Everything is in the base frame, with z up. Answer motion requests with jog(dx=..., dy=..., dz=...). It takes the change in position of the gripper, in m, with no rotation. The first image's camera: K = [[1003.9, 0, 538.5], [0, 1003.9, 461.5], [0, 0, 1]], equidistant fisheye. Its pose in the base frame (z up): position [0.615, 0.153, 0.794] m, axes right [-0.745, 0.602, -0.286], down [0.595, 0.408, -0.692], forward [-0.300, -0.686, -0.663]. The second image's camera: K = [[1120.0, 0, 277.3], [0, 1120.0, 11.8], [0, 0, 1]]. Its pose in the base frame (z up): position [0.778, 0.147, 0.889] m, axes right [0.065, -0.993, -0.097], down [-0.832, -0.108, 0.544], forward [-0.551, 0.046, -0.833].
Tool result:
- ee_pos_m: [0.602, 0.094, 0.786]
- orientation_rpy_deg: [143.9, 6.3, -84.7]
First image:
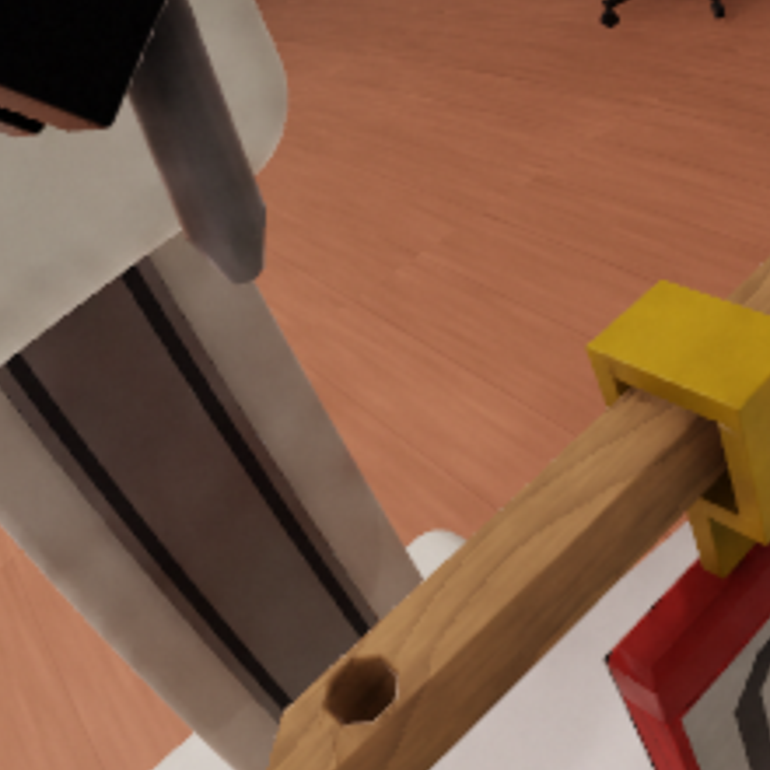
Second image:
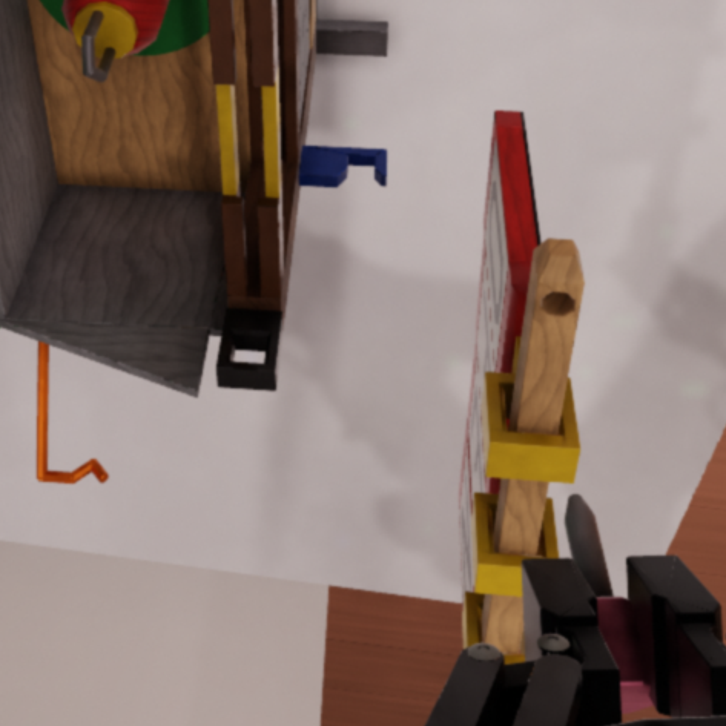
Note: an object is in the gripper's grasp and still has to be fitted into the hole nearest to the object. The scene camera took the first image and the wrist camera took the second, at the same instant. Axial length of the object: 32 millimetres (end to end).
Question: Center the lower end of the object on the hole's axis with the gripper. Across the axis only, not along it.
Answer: jog(dx=0.009, dy=0.001, dz=0.000)

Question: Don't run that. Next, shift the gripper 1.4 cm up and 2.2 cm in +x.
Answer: jog(dx=0.022, dy=0.000, dz=0.014)

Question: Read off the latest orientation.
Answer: [143.9, 6.3, -84.7]
